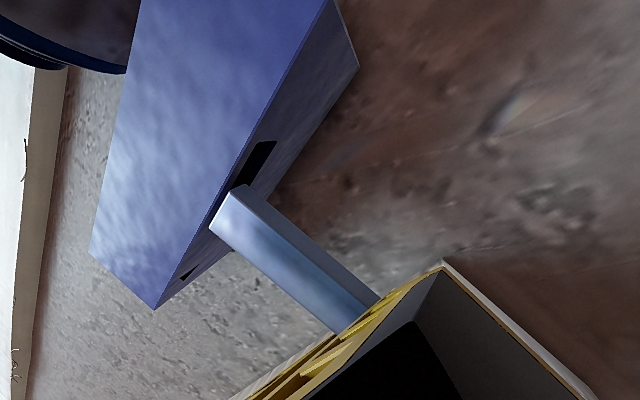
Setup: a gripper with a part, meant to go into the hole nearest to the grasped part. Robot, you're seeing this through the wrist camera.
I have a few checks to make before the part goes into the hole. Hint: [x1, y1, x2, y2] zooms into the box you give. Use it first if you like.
[90, 30, 390, 330]
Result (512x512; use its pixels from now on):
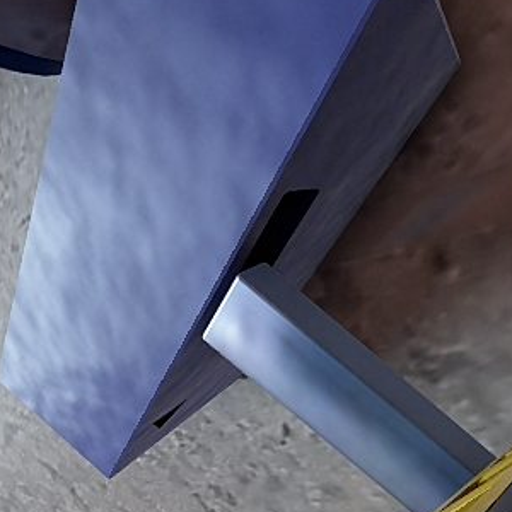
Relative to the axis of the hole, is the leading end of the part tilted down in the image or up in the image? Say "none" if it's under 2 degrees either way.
none
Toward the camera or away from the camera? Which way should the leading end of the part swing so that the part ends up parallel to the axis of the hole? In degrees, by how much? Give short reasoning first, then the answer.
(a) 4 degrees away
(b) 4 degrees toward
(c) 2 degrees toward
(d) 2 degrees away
If it were straight, the part would be seen about 72° from end-on
It's seen about 74° from end-on
Its rear end leans 74 - 72 = 2° away from the camera, so its leading end points toward the camera
=> d
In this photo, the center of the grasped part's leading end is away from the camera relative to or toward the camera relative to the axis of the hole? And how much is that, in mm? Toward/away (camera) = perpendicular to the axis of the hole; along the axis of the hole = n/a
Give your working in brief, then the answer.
Leading end at [232, 298], hole at [276, 236]
Gap along the axis ≈ 1.2 mm
Pushed straight in, it lands at [227, 294]
Its miss has a component of 6.3 px away from the camera
Scale that way ≈ 1.98 px/mm
Offset = 6.3 / 1.98 = 3.2 mm
=> Away, 3.2 mm
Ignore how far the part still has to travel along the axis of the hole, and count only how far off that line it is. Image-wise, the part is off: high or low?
Low
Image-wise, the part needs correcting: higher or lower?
Higher
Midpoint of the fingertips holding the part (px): [501, 509]
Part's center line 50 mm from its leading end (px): [443, 475]
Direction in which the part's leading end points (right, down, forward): [-0.76, -0.65, -0.02]
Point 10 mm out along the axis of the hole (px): [318, 273]
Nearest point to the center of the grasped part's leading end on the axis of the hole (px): [281, 241]
